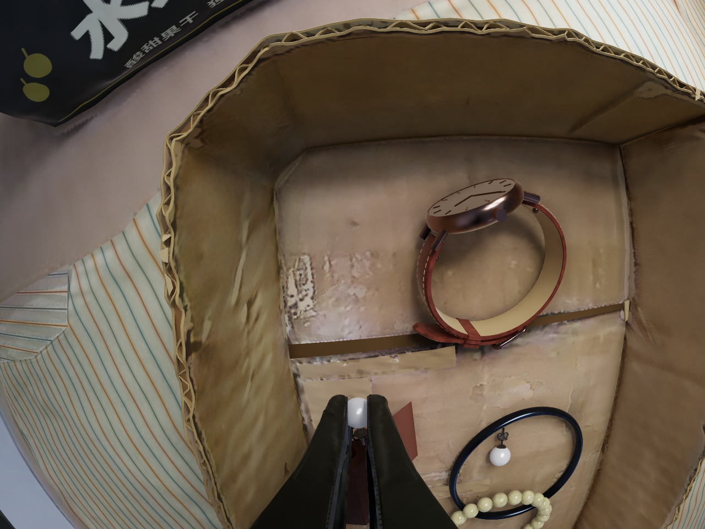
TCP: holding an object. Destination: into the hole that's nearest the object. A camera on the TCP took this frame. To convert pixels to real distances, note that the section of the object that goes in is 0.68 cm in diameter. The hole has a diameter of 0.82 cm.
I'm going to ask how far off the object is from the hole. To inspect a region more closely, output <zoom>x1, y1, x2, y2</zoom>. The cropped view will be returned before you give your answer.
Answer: <zoom>330, 360, 430, 460</zoom>
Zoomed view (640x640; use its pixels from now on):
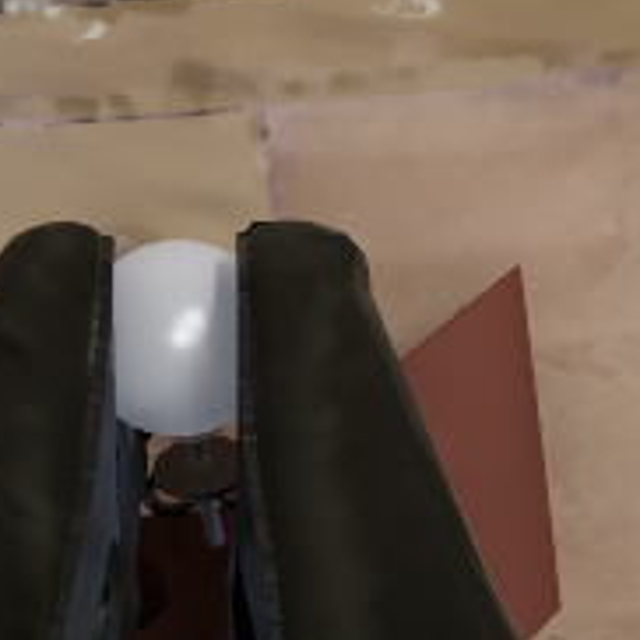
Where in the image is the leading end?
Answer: [215, 544]
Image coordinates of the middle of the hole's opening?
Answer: [92, 597]
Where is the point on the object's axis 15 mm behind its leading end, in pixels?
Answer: [173, 313]
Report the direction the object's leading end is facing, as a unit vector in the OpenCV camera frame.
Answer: [0.15, 0.97, 0.19]
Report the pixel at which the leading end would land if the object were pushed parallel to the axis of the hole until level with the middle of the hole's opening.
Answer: [226, 597]
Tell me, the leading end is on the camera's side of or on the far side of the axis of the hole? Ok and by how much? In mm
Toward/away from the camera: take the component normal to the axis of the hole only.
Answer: Camera's side, 2 mm
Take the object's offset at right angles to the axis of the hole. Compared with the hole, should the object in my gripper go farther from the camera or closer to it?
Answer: It should go farther from the camera.
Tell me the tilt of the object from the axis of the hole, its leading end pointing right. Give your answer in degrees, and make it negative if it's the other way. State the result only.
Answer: -0.6
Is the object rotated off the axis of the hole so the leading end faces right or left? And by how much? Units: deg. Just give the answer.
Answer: Left, 0.6°
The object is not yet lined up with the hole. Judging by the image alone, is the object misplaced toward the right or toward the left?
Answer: Toward the right
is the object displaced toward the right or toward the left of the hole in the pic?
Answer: toward the right
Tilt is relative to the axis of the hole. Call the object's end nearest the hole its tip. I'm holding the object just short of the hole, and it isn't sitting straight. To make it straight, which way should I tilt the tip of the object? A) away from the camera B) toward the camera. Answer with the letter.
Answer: B
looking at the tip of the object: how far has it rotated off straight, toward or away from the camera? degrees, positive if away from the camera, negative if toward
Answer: +5.6°
